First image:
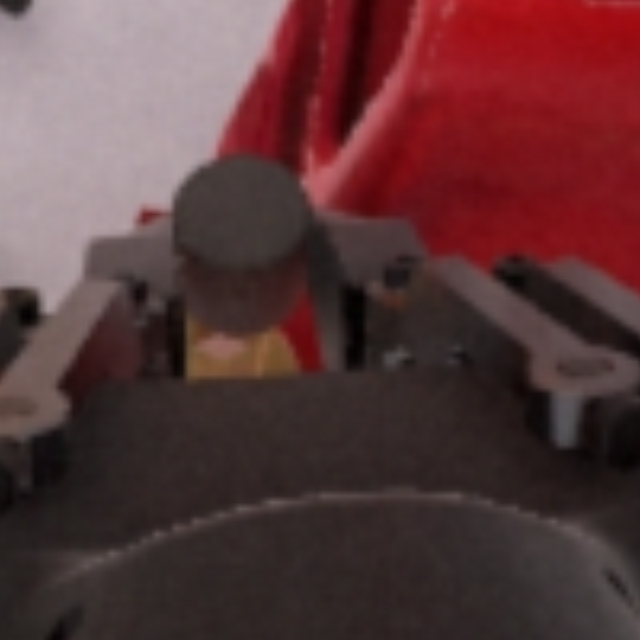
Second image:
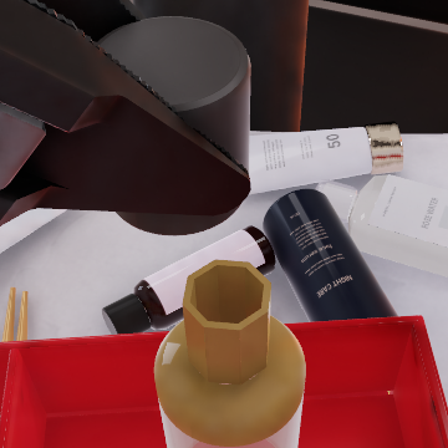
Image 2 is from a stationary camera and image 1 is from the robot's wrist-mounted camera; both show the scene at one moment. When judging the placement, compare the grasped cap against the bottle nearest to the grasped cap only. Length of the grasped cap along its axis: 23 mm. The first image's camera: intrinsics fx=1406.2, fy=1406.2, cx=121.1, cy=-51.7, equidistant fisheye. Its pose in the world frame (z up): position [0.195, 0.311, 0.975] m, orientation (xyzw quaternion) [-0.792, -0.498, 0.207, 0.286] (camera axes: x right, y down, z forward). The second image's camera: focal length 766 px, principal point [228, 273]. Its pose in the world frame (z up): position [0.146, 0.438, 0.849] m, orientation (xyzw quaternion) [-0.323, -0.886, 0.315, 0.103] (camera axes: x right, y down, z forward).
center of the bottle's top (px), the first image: [222, 325]
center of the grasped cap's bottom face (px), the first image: [240, 281]
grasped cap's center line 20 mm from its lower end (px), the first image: [242, 219]
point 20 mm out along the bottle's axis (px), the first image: [224, 276]
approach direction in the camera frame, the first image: [0.04, 0.66, 0.75]
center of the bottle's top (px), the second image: [226, 293]
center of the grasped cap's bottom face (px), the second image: [177, 186]
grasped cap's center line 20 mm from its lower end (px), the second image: [168, 77]
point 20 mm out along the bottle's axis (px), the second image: [223, 222]
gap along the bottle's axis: 32.7 mm
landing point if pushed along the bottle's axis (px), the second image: [190, 311]
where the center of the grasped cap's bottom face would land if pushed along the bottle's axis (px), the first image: [235, 361]

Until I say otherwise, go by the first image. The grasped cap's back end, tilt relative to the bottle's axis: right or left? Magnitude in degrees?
left, 0.9 degrees

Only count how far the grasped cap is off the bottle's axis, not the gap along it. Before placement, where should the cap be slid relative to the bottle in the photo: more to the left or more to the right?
It should be slid more to the left.

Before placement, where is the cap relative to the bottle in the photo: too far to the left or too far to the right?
It's too far to the right.

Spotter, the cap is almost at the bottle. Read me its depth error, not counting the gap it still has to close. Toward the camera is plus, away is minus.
+7.4 mm

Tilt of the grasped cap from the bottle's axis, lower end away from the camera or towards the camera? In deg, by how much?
towards, 0.9 degrees

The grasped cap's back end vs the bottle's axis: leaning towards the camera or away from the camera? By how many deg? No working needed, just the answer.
away, 0.9 degrees
